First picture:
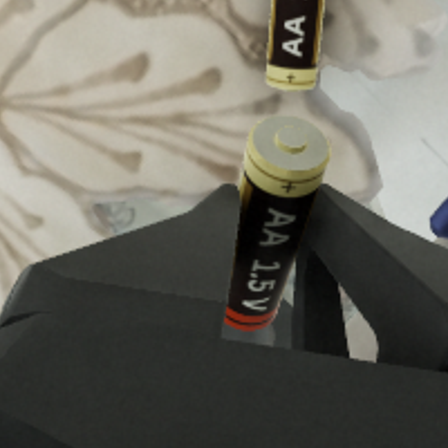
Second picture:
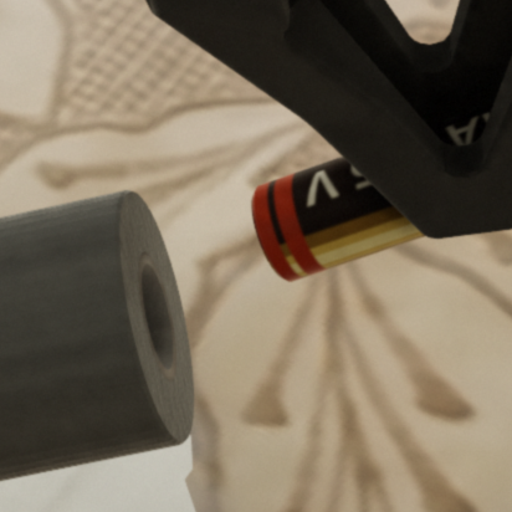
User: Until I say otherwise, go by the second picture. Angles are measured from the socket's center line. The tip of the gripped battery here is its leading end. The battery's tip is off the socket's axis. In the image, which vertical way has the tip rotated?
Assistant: Down
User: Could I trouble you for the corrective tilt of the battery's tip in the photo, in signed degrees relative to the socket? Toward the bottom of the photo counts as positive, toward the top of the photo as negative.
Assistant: -7°
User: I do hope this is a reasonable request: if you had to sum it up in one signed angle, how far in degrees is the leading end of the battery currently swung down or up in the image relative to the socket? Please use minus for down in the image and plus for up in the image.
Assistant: -7°
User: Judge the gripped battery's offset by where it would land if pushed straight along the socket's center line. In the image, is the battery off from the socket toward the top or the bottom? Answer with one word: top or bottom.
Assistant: top
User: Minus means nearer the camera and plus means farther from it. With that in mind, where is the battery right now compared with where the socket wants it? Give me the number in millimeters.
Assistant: -7 mm
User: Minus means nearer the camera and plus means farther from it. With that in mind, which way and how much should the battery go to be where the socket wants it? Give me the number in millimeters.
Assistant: +7 mm
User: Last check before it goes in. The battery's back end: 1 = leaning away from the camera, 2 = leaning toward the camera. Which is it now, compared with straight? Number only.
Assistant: 2
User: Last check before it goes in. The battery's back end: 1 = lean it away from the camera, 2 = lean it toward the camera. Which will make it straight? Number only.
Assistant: 1
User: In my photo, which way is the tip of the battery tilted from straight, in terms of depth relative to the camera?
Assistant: Away from the camera
